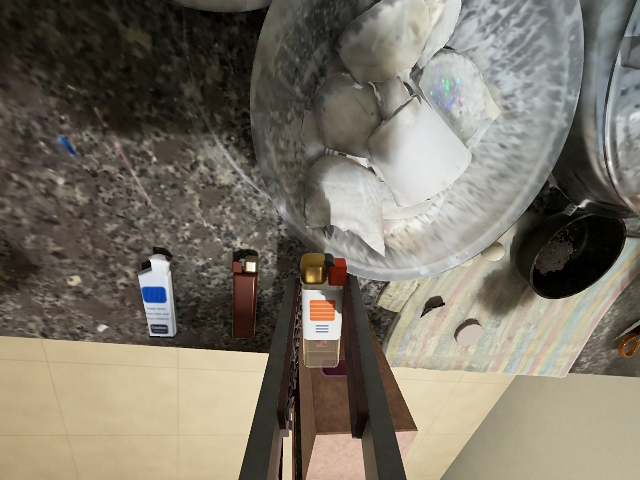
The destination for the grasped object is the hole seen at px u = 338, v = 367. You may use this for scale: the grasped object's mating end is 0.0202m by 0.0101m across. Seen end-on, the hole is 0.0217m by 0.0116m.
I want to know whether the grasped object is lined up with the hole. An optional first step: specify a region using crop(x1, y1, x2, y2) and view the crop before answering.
crop(220, 210, 430, 420)
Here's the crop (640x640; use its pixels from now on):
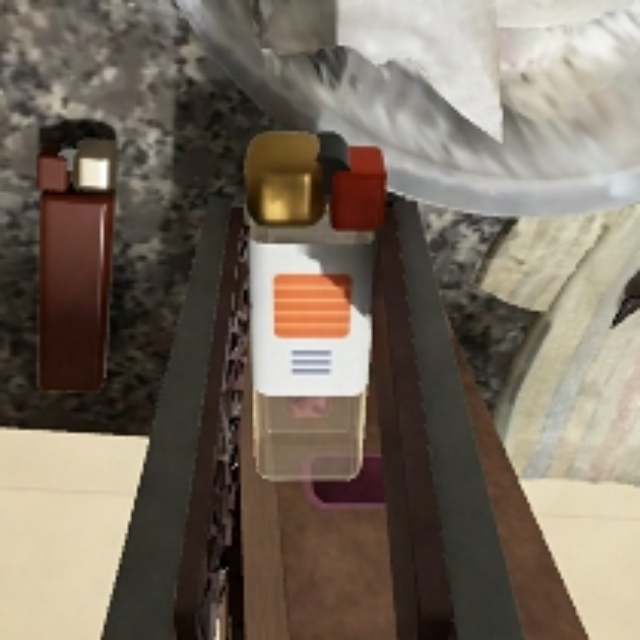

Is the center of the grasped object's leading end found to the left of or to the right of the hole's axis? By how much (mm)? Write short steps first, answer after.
Leading end at (308, 461), hole at (360, 479)
Gap along the axis ≈ 15.5 mm
Pushed straight in, it lands at (296, 517)
Its miss has a component of 53.7 px left
Scale that way ≈ 4.86 px/mm
Offset = 53.7 / 4.86 = 11.0 mm
So: Left, 11.0 mm

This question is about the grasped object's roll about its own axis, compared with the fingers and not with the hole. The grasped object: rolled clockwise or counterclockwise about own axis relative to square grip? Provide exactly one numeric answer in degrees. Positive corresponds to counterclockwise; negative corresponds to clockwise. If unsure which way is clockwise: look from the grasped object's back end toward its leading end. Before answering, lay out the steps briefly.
Across its leading end, its midline runs from (258, 461) to (357, 461)
Square in the fingers, that would run from (258, 460) to (357, 462)
So it's rolled about 1° counterclockwise
So: +1

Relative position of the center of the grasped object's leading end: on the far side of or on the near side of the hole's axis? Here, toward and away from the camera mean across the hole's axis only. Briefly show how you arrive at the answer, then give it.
Leading end at (308, 461), hole at (360, 479)
Gap along the axis ≈ 15.5 mm
Pushed straight in, it lands at (296, 517)
Its miss has a component of 55.6 px to the near side
Scale that way ≈ 4.2 px/mm
Offset = 55.6 / 4.2 = 13.2 mm
So: Near side

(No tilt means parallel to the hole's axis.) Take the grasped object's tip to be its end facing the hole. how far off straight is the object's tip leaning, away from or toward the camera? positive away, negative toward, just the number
+8°

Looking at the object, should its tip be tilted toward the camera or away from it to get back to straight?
toward

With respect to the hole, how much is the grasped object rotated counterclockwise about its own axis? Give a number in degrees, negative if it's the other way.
-6

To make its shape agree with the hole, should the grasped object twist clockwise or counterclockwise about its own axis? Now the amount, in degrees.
Counterclockwise, 6°
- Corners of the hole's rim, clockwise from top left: (308, 455), (401, 457), (414, 503), (314, 503)
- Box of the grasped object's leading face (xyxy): [258, 439, 358, 484]
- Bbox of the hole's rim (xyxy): [308, 455, 414, 503]
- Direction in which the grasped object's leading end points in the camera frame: [-0.01, 0.88, 0.47]
